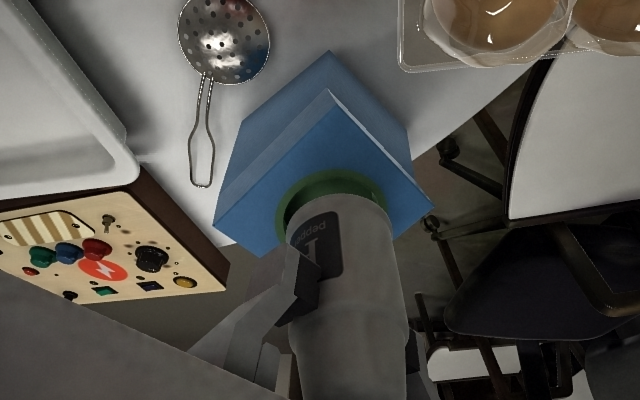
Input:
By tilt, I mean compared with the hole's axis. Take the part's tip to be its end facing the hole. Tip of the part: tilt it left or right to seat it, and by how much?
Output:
Left by 8°
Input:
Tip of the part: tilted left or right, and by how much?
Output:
Right by 8°
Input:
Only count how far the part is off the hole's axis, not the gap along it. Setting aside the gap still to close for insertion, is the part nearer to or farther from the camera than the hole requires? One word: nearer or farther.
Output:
nearer
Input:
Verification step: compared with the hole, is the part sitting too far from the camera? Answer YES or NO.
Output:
NO
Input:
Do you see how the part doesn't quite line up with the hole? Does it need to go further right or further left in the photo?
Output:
It needs to go further left.
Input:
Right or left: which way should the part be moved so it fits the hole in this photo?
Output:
left
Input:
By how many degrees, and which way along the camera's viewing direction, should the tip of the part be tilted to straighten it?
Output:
4° away from the camera
